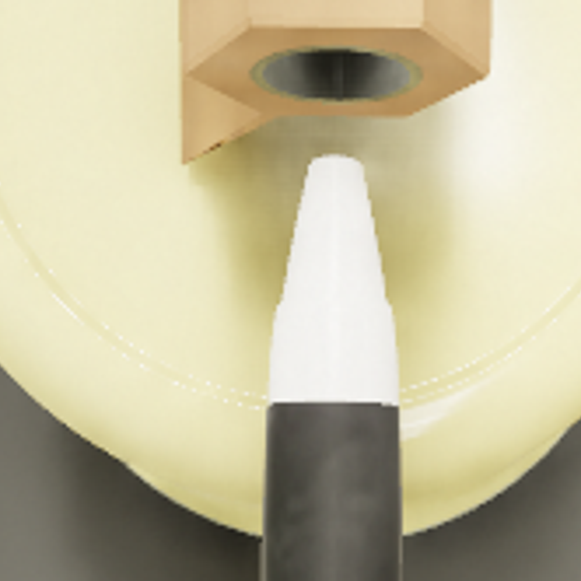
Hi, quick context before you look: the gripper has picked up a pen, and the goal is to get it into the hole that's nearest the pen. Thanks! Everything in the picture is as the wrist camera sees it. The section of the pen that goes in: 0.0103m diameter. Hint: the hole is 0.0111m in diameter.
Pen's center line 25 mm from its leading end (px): [332, 487]
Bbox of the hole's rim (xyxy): [262, 49, 410, 100]

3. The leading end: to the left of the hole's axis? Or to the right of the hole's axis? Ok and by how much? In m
0.000 m
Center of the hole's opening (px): [336, 76]

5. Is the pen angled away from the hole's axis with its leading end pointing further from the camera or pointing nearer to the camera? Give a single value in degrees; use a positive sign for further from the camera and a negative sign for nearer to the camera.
0

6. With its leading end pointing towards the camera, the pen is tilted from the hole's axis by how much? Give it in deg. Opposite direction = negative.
0
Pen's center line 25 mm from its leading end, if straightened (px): [333, 487]
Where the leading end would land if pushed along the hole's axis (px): [336, 88]
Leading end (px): [335, 162]

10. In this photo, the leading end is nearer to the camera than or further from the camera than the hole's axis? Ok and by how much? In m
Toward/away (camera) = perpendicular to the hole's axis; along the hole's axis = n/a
Further, 0.003 m
